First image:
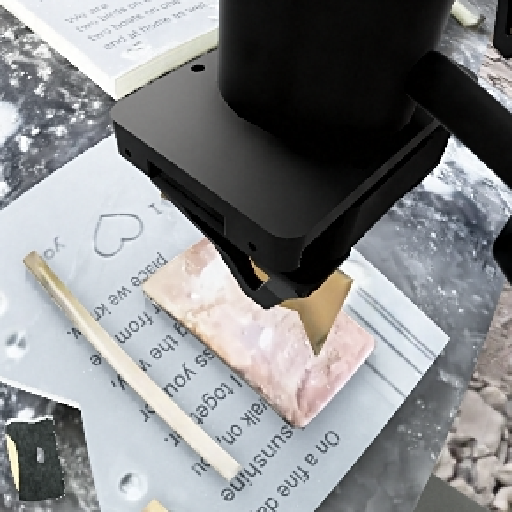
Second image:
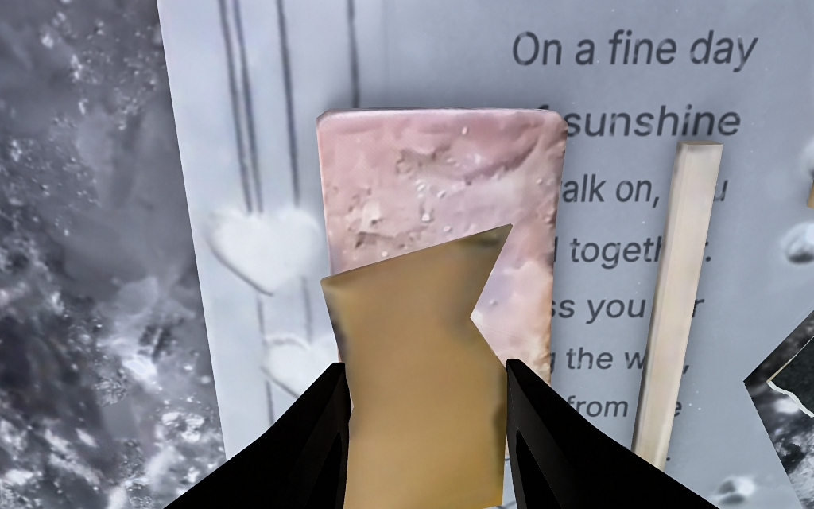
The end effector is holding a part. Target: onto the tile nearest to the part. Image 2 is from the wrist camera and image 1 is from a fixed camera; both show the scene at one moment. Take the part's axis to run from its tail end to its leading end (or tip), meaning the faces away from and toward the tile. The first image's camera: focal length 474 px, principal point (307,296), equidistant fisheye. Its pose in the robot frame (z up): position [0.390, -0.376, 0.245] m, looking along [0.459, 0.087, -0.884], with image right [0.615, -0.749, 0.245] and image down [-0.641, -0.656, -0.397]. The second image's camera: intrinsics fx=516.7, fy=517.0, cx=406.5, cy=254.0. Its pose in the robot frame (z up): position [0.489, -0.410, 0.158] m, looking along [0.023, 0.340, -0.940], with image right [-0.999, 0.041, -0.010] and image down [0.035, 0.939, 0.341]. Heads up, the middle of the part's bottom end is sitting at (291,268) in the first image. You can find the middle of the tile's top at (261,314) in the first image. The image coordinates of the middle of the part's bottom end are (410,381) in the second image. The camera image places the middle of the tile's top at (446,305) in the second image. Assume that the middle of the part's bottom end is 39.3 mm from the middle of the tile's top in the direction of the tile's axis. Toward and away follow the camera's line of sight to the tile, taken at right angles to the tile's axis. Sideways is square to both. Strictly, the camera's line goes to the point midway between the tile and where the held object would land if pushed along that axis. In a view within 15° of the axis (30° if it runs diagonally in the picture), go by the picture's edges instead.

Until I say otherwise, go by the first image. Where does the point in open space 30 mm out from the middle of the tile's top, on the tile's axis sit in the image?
(271,290)
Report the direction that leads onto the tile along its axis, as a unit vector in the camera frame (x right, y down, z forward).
[-0.25, 0.40, 0.88]
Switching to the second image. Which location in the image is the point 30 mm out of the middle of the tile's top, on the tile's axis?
(454,360)
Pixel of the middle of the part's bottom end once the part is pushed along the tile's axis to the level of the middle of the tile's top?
(411,305)
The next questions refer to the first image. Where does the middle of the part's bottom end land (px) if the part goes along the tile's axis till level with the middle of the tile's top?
(275,302)
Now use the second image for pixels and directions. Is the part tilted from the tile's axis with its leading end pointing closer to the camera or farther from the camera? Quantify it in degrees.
9° farther
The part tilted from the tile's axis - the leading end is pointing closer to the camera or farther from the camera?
Farther
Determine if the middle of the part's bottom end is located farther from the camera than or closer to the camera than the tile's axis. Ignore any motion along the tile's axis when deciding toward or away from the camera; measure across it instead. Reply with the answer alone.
Closer
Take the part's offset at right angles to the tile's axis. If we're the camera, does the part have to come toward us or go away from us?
away from us
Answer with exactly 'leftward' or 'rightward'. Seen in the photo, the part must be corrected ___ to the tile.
rightward
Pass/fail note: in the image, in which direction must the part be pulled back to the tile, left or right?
Right
